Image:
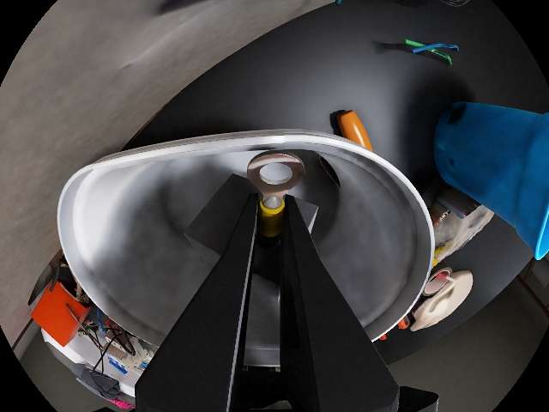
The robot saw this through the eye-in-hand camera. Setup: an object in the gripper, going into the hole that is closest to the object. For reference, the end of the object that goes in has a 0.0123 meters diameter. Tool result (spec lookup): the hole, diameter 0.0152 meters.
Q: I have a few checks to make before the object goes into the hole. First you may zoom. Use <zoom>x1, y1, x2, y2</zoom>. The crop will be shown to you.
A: <zoom>200, 130, 340, 270</zoom>
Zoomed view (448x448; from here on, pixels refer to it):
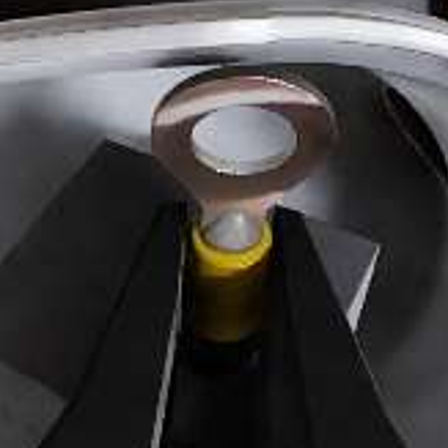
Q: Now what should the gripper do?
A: Tilt the object's back end 4 degrees left and 6 degrees away from the camera, pivoting on its leading end. Move the object 1.8 mm left and 1.9 mm away from the camera. Then slide it straight in.
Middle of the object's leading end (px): (222, 302)
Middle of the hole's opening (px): (212, 332)
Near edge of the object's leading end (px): (224, 342)
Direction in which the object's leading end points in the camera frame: [-0.08, 0.50, 0.86]
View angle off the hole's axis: 28 degrees
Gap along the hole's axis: 12.3 mm
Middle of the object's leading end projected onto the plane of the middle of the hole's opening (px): (224, 342)
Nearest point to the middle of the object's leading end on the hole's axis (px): (208, 291)
